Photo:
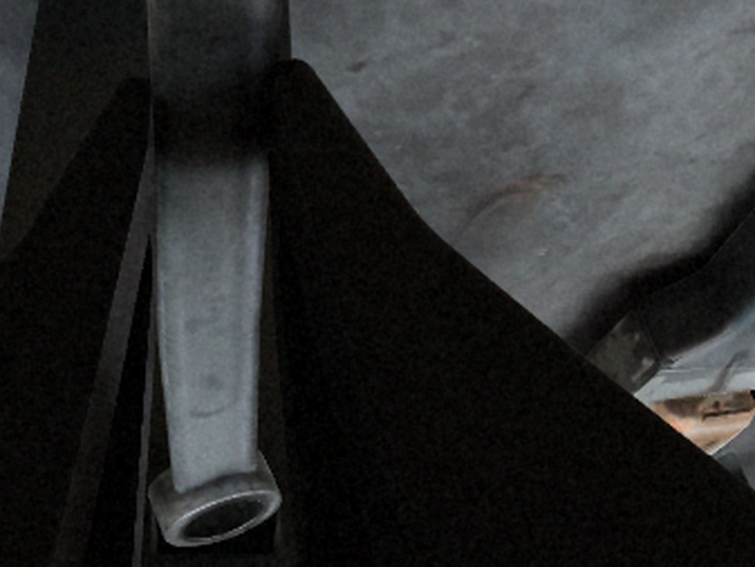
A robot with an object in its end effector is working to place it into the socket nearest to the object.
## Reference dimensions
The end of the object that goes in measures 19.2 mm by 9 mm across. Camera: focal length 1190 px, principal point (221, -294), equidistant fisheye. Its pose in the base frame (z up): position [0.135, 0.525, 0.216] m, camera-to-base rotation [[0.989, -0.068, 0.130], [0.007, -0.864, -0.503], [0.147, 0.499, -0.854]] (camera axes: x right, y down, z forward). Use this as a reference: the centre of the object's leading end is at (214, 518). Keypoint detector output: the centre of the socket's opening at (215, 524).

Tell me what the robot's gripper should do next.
Twist the object 21 degrees clockwise, as seen from its back end. Then slide it straight in.
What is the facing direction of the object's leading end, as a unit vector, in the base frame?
[0.00, -1.00, 0.00]
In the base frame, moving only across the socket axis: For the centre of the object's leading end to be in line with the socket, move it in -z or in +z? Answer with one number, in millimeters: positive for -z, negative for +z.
0.1
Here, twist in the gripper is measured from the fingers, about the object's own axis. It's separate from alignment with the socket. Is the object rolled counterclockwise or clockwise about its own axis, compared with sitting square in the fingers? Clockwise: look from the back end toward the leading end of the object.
Counterclockwise
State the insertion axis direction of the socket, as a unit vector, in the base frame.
[0.00, -1.00, 0.00]
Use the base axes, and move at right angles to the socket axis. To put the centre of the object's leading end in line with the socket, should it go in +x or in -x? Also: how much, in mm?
+x, 0.3 mm
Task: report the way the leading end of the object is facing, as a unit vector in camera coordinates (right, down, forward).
[-0.01, 0.87, 0.50]
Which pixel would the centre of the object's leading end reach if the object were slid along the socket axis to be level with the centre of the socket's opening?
(214, 525)
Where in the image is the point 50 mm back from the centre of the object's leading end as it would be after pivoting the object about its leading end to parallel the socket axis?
(214, 387)
